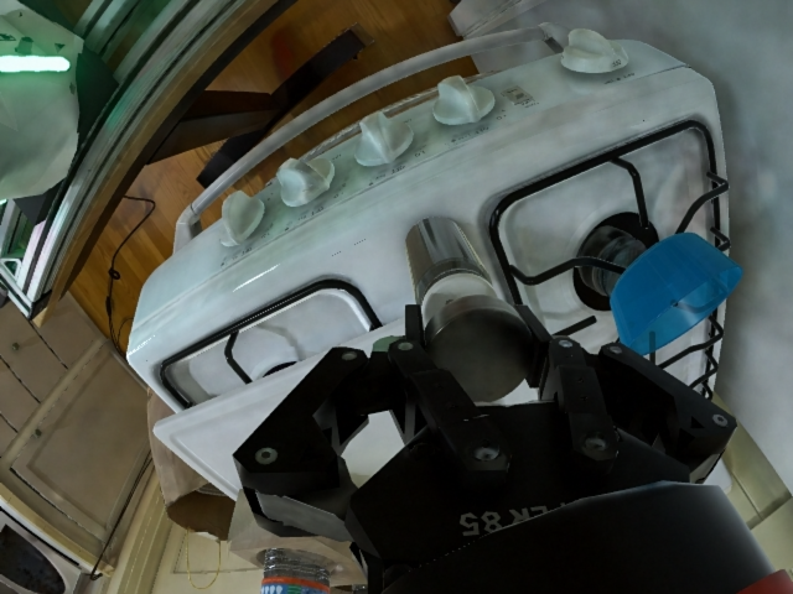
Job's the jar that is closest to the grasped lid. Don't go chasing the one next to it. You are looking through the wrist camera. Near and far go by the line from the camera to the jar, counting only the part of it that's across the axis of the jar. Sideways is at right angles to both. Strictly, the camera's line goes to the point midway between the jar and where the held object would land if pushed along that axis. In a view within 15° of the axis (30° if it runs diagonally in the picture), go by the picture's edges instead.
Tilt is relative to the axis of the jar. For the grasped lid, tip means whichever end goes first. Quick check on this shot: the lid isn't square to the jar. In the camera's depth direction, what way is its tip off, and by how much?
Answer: Away from the camera, 8°
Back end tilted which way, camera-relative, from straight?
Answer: Toward the camera.
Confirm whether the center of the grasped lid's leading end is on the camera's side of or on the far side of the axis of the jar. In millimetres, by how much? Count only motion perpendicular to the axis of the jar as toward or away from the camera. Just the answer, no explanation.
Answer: camera's side, 7.7 mm
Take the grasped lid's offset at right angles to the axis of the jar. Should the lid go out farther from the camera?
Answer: Yes
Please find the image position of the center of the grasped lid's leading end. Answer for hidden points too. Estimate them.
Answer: [473, 343]
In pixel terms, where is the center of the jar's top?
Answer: [461, 313]
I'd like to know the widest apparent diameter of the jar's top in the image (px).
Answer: 78 px
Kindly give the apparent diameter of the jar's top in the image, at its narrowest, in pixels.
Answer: 64 px
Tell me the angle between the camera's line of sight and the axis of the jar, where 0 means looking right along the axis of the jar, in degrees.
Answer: 34 degrees
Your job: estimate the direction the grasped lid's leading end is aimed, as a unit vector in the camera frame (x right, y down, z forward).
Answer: [-0.01, -0.38, 0.92]
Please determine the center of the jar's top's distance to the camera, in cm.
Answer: 18.8 cm
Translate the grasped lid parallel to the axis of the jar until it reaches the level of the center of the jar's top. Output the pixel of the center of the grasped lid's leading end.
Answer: [458, 300]
